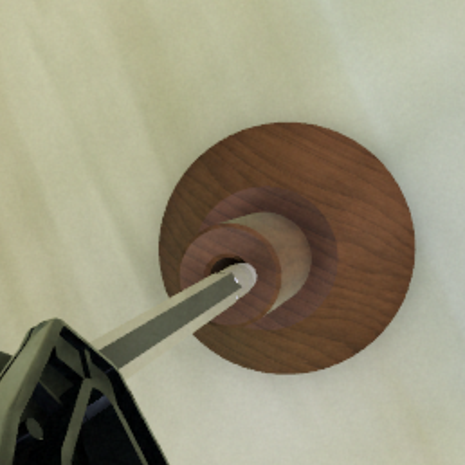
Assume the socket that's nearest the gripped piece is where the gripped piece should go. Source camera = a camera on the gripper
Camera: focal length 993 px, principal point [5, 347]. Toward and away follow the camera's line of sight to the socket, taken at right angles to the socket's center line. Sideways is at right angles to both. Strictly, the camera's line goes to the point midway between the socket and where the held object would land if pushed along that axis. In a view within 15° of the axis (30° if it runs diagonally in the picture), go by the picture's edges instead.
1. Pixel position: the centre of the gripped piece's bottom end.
[243, 276]
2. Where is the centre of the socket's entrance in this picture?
[227, 276]
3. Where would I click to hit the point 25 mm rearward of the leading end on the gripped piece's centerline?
[218, 291]
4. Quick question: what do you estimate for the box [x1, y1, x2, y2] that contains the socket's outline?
[206, 255, 247, 297]
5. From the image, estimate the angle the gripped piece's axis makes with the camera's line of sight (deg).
15
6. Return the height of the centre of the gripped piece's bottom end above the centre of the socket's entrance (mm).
2.7
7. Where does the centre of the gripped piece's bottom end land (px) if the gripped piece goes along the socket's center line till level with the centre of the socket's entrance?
[246, 274]
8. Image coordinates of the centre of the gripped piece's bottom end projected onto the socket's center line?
[224, 278]
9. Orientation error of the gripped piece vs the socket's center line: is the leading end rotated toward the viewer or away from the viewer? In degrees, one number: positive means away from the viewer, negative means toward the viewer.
1
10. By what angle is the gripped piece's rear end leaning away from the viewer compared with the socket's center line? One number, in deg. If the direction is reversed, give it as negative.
-1
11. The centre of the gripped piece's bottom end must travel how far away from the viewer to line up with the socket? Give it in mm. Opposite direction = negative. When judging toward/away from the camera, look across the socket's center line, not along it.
4.5
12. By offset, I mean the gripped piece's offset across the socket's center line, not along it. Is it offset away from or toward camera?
Toward
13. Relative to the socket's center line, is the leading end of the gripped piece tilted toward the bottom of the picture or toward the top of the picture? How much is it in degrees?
1° up
